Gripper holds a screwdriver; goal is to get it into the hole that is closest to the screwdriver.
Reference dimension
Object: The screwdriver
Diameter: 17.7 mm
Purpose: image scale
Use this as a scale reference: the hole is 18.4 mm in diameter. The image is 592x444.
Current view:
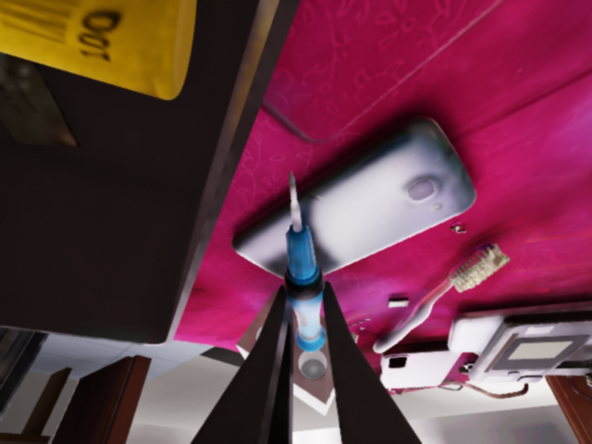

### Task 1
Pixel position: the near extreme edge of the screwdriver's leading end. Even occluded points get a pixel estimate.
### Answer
(311, 352)
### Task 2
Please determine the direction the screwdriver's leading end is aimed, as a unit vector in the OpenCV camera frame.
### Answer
[0.08, 0.66, 0.75]
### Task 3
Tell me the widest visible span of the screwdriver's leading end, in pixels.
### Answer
31
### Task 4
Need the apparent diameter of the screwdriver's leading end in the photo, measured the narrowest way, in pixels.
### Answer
30
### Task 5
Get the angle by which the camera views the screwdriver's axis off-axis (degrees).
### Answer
20
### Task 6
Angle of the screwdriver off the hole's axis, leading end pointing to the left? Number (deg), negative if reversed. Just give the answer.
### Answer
-1
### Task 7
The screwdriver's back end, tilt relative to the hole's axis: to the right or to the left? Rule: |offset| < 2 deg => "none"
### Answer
none
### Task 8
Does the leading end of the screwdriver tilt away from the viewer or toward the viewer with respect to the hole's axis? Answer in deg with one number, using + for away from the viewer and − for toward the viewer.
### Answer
0
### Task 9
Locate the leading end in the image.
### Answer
(310, 336)
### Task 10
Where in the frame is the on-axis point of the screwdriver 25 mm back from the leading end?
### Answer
(308, 318)
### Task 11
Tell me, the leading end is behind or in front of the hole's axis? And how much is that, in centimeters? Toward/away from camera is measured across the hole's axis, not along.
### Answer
0.57 cm behind
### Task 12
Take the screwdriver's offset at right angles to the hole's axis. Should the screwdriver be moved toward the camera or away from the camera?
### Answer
toward the camera
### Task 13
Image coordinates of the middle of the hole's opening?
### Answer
(312, 363)
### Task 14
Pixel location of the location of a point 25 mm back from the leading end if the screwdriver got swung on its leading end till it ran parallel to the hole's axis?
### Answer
(309, 318)
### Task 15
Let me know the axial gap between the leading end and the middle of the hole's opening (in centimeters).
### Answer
3.17
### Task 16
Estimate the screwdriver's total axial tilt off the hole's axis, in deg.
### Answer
1
